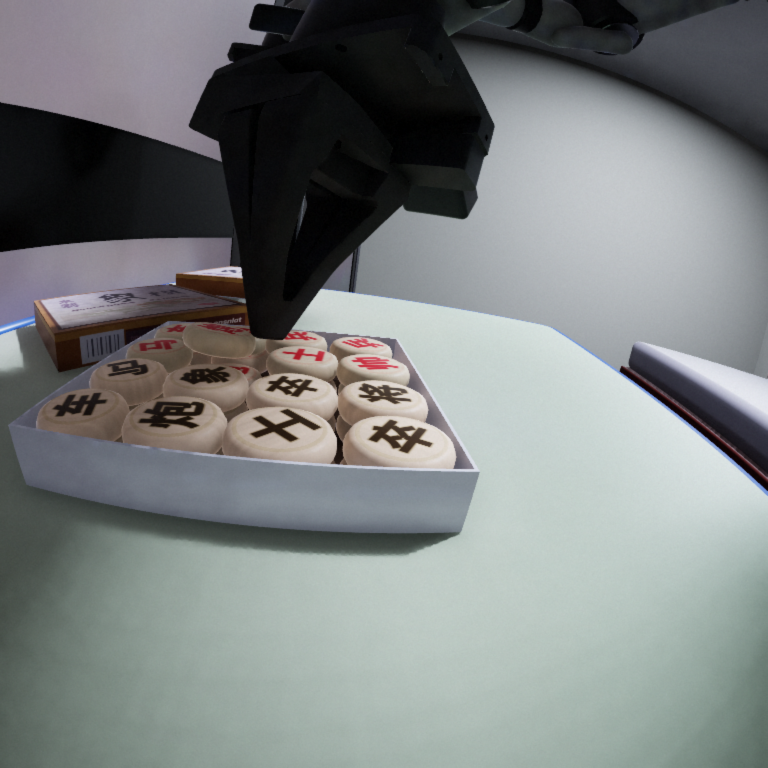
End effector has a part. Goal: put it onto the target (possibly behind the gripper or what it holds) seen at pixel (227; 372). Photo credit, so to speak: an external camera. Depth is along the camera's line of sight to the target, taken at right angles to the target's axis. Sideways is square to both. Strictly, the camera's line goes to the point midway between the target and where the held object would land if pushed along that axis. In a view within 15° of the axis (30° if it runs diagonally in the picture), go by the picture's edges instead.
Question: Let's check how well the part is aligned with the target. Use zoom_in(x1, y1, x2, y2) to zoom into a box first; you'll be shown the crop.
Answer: zoom_in(150, 280, 300, 430)
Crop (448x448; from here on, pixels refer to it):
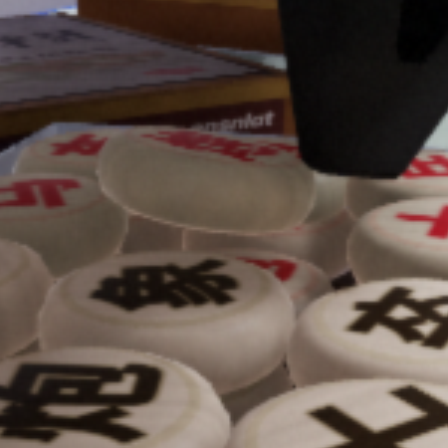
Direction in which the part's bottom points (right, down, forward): [-0.25, 0.95, 0.20]
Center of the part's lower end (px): (201, 211)
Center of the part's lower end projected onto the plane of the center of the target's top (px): (202, 281)
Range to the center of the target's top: 14.6 cm
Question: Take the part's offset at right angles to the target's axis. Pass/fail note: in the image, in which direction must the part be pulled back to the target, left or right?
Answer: Right
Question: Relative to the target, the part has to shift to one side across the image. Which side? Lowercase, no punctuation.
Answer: right
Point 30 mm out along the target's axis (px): (236, 31)
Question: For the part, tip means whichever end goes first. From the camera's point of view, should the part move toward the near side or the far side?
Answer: Toward the far side.
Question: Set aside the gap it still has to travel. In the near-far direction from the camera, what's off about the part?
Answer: It's too near the camera.
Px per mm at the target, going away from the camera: 2.8
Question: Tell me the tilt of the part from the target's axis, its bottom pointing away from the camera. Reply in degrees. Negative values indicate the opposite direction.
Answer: -5
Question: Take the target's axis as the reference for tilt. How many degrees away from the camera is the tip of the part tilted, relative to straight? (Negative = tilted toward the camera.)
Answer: -5°
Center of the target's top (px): (231, 275)
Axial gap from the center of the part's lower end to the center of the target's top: 8.8 mm
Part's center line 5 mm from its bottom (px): (208, 169)
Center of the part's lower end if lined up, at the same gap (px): (231, 206)
